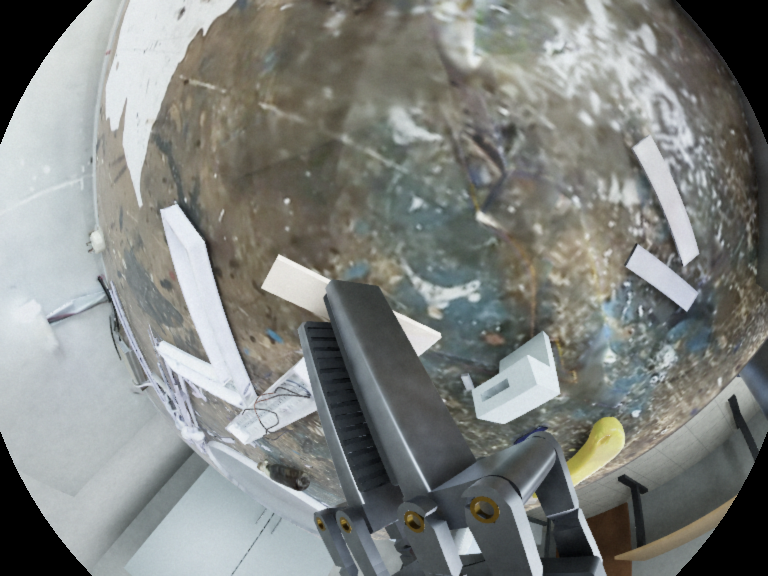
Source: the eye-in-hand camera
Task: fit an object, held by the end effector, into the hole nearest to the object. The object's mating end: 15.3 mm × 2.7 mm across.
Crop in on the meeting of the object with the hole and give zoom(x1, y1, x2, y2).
zoom(380, 290, 540, 450)
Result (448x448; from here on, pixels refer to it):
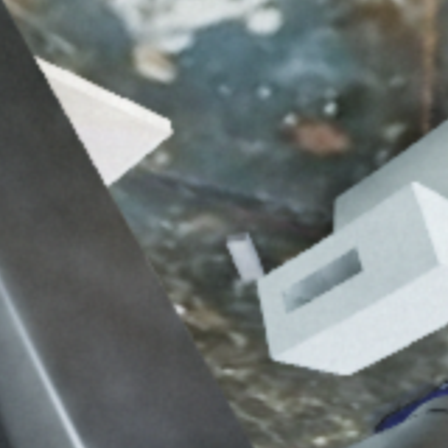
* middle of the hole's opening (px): [320, 281]
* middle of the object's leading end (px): [139, 154]
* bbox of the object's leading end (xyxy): [108, 120, 172, 186]
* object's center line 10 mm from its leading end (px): [89, 132]
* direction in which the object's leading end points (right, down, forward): [0.83, 0.43, 0.36]
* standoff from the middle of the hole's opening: 40 mm
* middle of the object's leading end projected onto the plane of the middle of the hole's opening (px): [295, 220]
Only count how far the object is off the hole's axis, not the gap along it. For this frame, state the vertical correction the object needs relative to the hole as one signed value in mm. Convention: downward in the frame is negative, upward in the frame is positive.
-9 mm
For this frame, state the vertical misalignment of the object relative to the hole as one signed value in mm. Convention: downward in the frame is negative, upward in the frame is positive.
+9 mm
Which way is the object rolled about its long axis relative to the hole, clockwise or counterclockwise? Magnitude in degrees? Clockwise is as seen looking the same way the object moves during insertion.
counterclockwise, 3°
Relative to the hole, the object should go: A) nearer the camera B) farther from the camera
A
